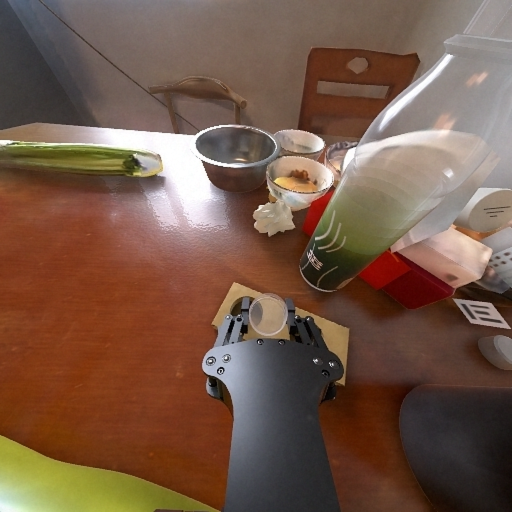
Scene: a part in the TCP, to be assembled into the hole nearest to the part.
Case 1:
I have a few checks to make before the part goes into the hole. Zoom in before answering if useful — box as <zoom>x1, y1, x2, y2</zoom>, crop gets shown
<zoom>210, 250, 350, 390</zoom>
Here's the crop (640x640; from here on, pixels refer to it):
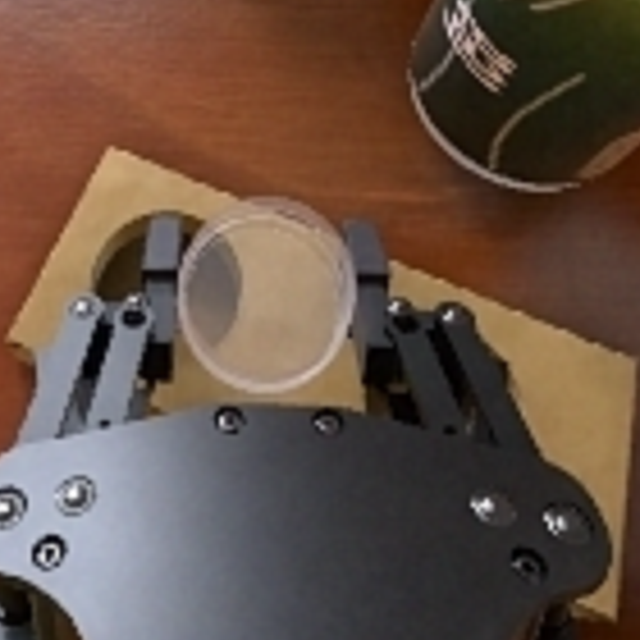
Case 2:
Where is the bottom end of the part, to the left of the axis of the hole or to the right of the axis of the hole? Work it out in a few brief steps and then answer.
Lower end at [261, 305], hole at [166, 284]
Gap along the axis ≈ 18.9 mm
Pushed straight in, it lands at [252, 325]
Its miss has a component of 92.6 px right
Scale that way ≈ 4.07 px/mm
Offset = 92.6 / 4.07 = 22.8 mm
Final answer: right
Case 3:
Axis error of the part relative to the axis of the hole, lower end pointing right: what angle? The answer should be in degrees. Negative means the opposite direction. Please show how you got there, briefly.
Lower end at [261, 305]
20 mm back along its center line: [267, 284]
If it were straight, that would be at [272, 278]
The difference has a component of 3.5 px left
At about 4.99 px/mm, that's 3.5 / 4.99 = 0.7 mm
Its back end leans asin(0.7 / 20) = 2° that way, so its lower end points right
Final answer: 2
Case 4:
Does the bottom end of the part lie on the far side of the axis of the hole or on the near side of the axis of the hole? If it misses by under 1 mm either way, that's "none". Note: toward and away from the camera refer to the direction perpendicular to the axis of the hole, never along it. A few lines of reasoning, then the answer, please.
Lower end at [261, 305], hole at [166, 284]
Gap along the axis ≈ 18.9 mm
Pushed straight in, it lands at [252, 325]
Its miss has a component of 20.0 px to the near side
Scale that way ≈ 4.15 px/mm
Offset = 20.0 / 4.15 = 4.8 mm
Final answer: near side
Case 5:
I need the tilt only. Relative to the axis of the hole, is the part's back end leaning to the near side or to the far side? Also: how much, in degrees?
near side, 4 degrees
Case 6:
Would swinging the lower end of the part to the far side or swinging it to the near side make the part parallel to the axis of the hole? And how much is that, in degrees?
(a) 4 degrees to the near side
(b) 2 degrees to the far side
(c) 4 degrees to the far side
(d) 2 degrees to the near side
a
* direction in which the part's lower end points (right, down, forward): [-0.01, 0.51, 0.86]
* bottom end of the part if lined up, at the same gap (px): [167, 260]
